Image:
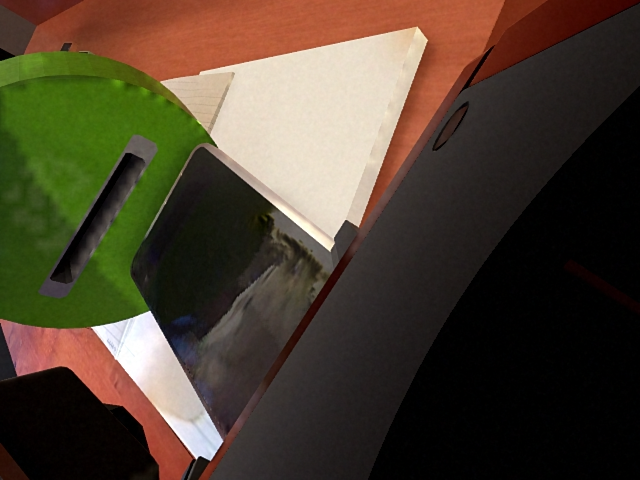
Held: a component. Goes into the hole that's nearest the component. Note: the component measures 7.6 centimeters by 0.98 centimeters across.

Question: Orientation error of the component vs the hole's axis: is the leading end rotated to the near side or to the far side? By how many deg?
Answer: Far side, 1°

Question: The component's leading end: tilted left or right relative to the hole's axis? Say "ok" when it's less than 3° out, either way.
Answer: Left

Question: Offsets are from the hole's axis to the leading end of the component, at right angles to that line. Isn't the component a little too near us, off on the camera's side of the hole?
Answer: Yes

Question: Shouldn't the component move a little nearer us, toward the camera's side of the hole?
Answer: No
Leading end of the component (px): (169, 207)
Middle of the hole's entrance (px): (97, 221)
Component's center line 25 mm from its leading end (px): (189, 231)
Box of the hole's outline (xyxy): [48, 151, 147, 284]
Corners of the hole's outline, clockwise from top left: (126, 151), (147, 161), (70, 284), (48, 279)

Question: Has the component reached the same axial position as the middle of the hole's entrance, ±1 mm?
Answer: No
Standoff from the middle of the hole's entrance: 9 mm
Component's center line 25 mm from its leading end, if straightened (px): (183, 234)
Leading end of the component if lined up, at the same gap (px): (99, 230)
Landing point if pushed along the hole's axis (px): (165, 199)
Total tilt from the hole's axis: 7°
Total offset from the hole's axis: 33 mm
